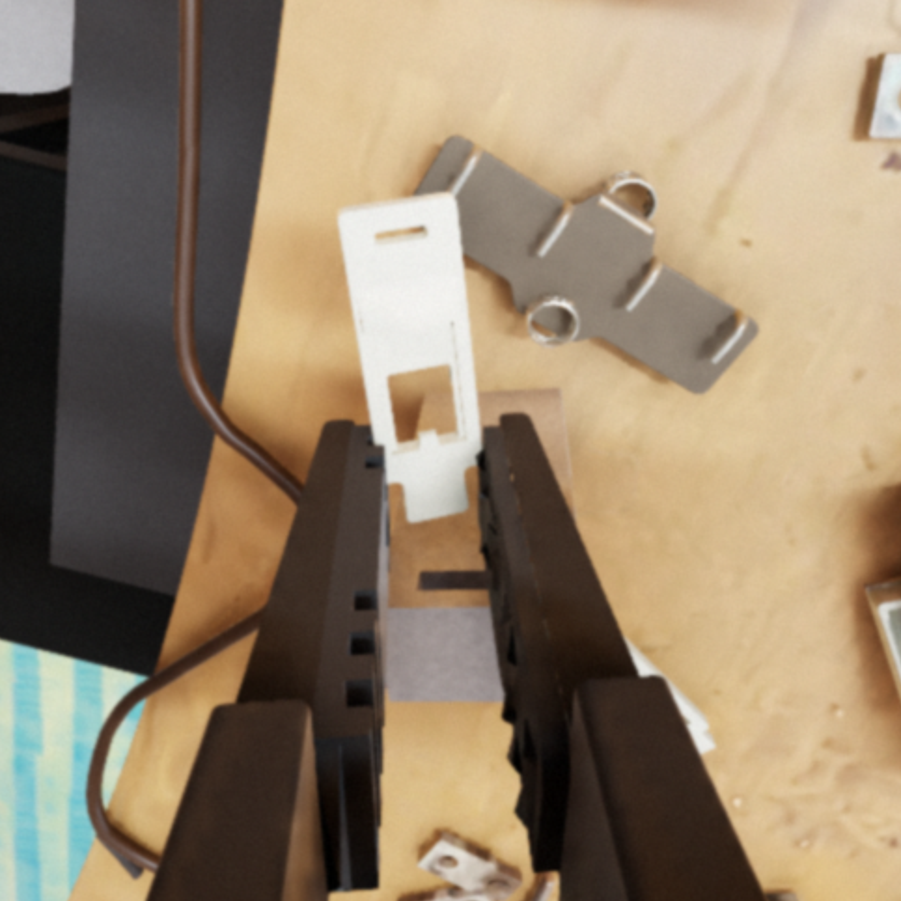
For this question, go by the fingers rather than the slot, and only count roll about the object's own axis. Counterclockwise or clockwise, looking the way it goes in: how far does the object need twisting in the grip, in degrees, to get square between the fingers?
clockwise, 7.3 degrees
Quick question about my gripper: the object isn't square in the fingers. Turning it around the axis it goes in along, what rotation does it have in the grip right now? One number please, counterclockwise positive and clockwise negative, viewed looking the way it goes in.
7.3°
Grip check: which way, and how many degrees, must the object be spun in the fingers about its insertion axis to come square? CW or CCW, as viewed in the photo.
CW 7.3°
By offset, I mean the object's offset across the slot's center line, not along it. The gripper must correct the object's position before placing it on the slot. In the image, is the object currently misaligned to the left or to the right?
To the left
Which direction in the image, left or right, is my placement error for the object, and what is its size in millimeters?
Left, 2.7 mm
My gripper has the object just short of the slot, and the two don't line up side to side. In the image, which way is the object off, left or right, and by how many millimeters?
Left, 2.7 mm
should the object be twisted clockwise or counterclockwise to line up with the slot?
clockwise
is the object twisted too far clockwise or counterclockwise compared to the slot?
counterclockwise
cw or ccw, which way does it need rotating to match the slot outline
cw
